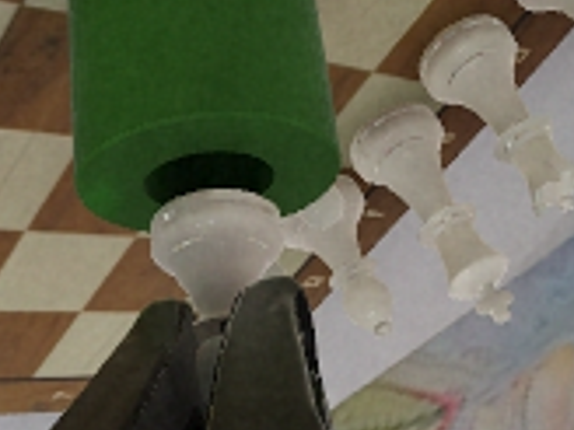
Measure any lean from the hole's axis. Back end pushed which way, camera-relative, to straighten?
Away from the camera.
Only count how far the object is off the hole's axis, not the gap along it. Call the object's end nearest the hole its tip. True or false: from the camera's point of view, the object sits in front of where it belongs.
True
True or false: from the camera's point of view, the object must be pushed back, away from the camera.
True
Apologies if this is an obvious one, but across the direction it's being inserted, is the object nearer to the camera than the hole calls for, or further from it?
nearer
